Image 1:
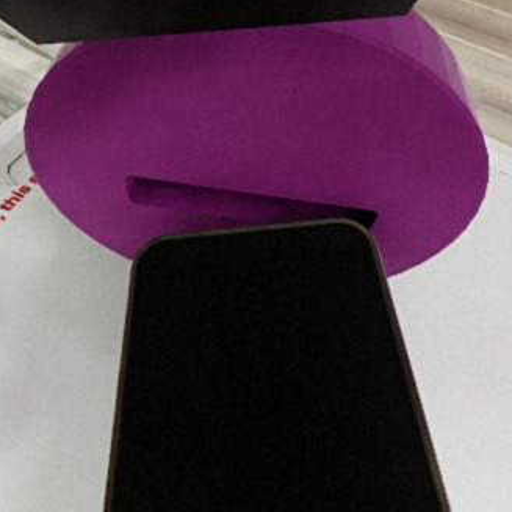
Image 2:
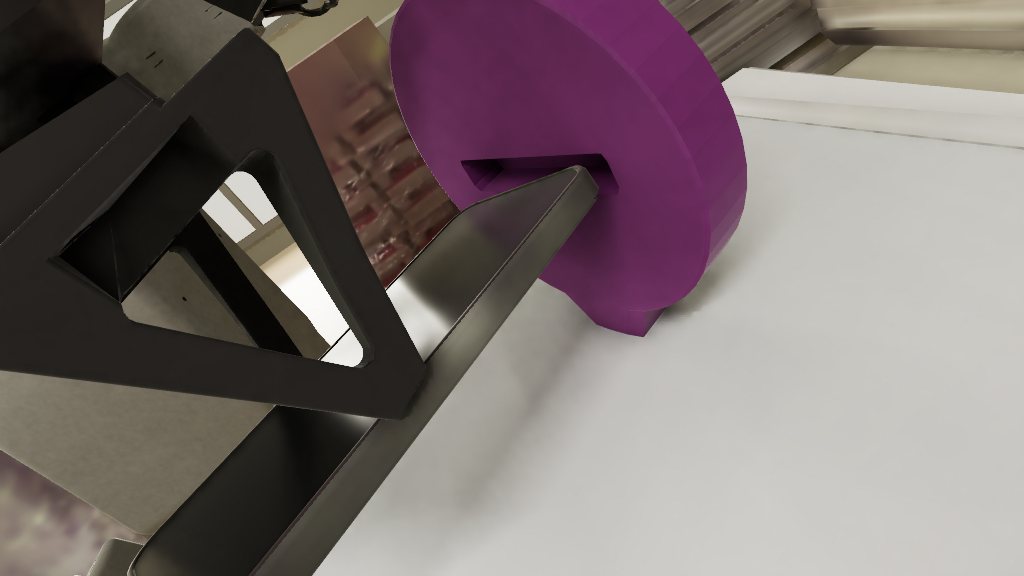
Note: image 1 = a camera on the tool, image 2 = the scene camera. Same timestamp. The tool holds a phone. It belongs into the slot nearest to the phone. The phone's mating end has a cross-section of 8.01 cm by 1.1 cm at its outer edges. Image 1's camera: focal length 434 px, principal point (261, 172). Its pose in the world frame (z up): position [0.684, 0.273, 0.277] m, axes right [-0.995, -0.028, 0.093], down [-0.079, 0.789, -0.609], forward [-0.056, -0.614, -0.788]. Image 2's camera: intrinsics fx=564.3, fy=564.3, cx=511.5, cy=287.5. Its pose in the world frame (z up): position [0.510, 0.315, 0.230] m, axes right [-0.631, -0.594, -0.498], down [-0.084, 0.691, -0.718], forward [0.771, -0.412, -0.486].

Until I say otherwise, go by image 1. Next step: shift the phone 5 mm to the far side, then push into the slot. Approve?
No. That move goes the wrong way. Swing the phone's rear end 10° left, pivoting on its leading end. Twist it 10° clockwise, as seen from its rear end. Shift the phone 5 mm to the near side. Then guide it straight in.
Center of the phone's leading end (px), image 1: (252, 230)
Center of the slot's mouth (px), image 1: (251, 207)
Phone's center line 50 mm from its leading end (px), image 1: (265, 389)
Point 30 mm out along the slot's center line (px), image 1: (241, 290)
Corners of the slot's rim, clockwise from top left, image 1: (123, 174), (381, 211), (365, 236), (129, 203)
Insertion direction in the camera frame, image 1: [0.09, -0.78, 0.62]
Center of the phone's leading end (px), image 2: (527, 195)
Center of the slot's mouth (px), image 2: (529, 175)
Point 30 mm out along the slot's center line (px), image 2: (479, 225)
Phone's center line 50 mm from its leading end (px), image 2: (451, 283)
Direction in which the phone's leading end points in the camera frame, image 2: [0.53, -0.68, 0.50]
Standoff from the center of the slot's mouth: 6 mm
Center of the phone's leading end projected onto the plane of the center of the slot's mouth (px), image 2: (537, 184)
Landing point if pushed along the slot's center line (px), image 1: (254, 215)

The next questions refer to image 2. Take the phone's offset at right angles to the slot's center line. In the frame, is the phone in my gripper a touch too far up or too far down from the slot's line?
down

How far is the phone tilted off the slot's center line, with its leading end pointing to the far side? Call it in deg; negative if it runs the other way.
9

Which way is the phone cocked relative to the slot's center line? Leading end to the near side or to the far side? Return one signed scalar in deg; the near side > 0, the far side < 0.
-9
